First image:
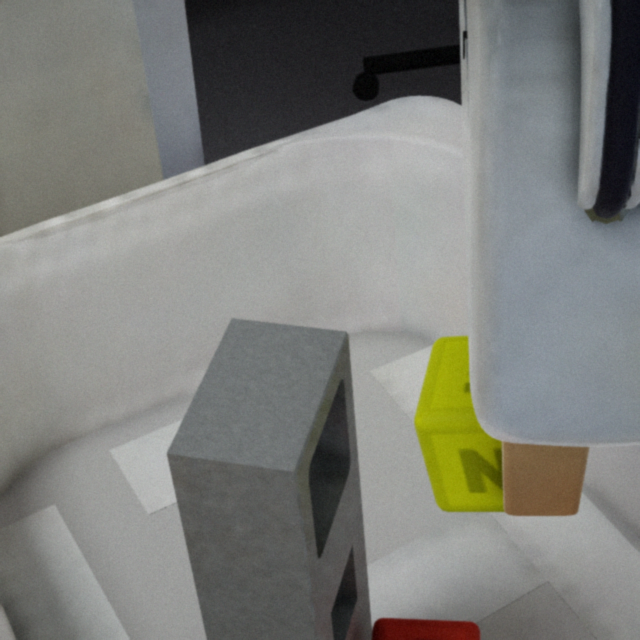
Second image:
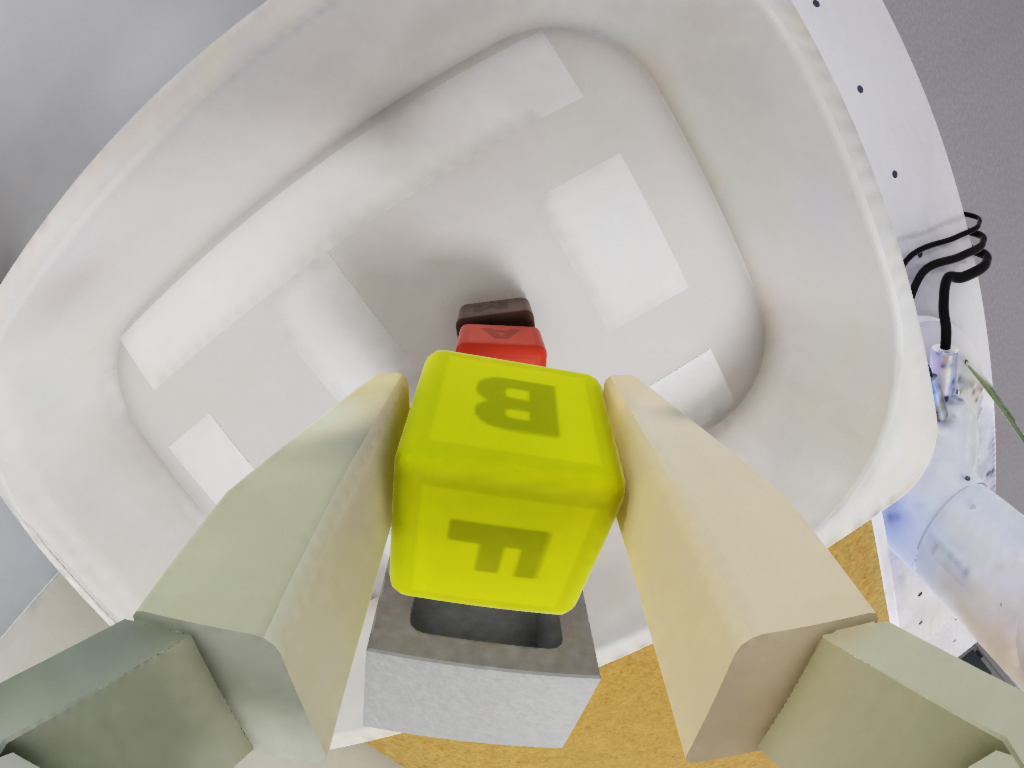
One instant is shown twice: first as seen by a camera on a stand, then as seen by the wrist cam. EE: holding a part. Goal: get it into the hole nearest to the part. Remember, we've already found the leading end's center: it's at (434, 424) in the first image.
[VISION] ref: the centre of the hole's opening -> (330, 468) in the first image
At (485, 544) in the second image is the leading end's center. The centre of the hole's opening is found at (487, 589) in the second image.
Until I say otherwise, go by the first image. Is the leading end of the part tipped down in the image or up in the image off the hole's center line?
down
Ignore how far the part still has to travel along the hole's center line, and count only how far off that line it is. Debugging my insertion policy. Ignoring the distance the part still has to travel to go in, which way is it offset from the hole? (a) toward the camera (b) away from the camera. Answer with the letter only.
a
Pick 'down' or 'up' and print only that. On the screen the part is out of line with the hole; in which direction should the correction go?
down
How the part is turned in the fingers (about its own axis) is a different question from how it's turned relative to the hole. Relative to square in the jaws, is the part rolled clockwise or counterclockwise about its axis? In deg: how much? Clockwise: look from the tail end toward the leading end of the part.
1° clockwise
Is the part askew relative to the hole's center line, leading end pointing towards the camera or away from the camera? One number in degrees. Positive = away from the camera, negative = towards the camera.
7
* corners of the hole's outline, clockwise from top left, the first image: (343, 373), (351, 466), (318, 564), (307, 470)
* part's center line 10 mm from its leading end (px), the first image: (471, 423)
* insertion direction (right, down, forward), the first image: [-0.96, -0.11, 0.24]
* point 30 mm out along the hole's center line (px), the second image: (511, 495)
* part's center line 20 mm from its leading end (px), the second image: (502, 471)
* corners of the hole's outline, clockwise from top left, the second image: (424, 535), (550, 554), (564, 650), (407, 630)
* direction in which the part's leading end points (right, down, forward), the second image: [-0.18, 0.84, 0.51]
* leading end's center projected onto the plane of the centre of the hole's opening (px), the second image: (463, 633)
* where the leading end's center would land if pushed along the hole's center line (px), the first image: (331, 410)
